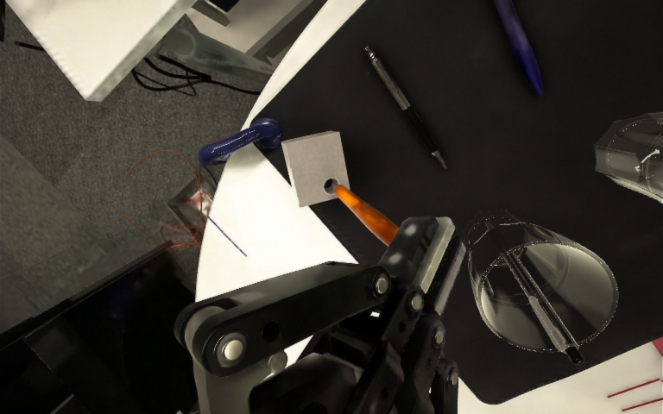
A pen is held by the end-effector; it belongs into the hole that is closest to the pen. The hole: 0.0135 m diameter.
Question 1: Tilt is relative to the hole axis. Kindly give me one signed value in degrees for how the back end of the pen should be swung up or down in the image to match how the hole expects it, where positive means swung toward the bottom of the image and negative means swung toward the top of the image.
-4°

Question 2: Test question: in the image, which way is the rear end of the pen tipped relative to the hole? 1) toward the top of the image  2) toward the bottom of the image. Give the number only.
2

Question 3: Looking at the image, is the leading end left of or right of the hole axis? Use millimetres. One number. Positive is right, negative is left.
1.0

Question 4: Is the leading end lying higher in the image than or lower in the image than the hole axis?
higher

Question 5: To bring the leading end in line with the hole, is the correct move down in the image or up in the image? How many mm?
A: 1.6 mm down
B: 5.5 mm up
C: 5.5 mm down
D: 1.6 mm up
A

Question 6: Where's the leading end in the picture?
x=333, y=185

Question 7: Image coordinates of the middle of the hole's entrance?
x=331, y=186

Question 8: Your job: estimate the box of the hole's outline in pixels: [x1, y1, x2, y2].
[324, 178, 339, 193]

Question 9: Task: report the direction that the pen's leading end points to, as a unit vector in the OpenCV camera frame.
[-0.28, -0.31, 0.91]

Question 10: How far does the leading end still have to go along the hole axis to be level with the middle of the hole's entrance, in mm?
Unclear at this size: roughly 0 to 21 mm. A closer look would help.

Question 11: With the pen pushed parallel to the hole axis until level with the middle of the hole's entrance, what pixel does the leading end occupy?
x=332, y=184

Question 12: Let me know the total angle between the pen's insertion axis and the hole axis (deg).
5 deg
